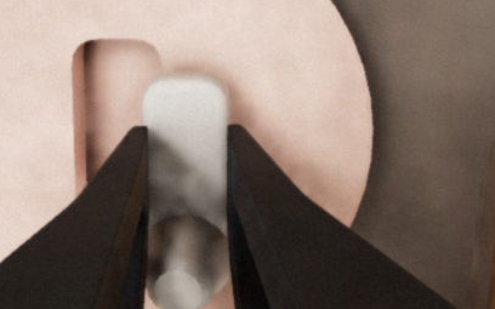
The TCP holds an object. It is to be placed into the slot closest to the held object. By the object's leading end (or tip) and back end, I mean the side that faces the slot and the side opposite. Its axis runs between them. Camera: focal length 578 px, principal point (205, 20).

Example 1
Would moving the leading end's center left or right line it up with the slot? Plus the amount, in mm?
Left, 16.0 mm
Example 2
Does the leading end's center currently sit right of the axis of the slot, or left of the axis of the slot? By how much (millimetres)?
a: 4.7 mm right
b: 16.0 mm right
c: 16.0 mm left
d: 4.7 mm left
b
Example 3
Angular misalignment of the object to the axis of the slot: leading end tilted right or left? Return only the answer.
Right
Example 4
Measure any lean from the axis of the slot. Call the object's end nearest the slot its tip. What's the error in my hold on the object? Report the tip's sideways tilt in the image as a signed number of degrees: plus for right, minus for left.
6°
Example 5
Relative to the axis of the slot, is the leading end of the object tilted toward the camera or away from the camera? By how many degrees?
Away, 2 degrees
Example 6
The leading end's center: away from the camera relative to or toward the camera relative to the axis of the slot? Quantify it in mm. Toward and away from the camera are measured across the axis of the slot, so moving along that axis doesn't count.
Away, 0.6 mm
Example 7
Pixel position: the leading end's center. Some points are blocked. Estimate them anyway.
(190, 176)
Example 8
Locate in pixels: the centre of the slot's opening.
(120, 146)
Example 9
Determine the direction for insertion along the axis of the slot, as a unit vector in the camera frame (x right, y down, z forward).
[0.01, -0.23, 0.97]
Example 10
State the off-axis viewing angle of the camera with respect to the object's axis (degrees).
27 degrees
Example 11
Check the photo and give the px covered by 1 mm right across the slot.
4.6
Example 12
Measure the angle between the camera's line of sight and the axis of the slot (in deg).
27 degrees
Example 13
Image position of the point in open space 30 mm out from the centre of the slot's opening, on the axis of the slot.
(92, 224)
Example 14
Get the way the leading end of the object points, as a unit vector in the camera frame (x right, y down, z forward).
[0.11, -0.18, 0.98]
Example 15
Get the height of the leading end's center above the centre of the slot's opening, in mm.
5.8 mm
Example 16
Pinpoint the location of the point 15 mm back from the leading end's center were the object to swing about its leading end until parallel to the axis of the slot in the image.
(187, 216)
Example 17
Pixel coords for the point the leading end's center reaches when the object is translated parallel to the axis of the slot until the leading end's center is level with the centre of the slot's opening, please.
(191, 163)
